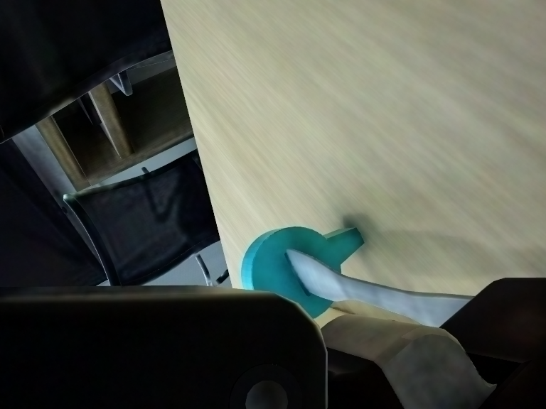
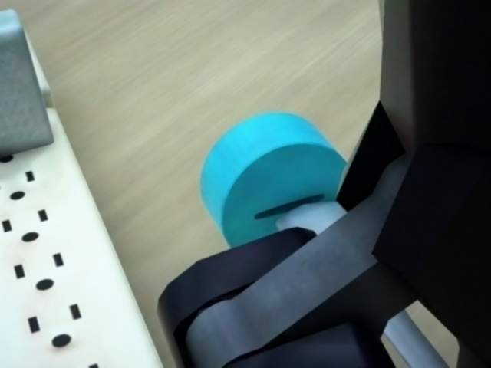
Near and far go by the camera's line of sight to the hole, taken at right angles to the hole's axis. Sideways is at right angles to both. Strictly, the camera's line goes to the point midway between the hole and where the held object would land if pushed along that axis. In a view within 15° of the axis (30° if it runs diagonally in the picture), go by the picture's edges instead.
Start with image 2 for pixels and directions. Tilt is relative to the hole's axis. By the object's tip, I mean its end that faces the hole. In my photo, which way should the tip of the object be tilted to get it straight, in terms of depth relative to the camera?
Toward the camera
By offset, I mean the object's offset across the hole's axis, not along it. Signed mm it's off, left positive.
-4 mm
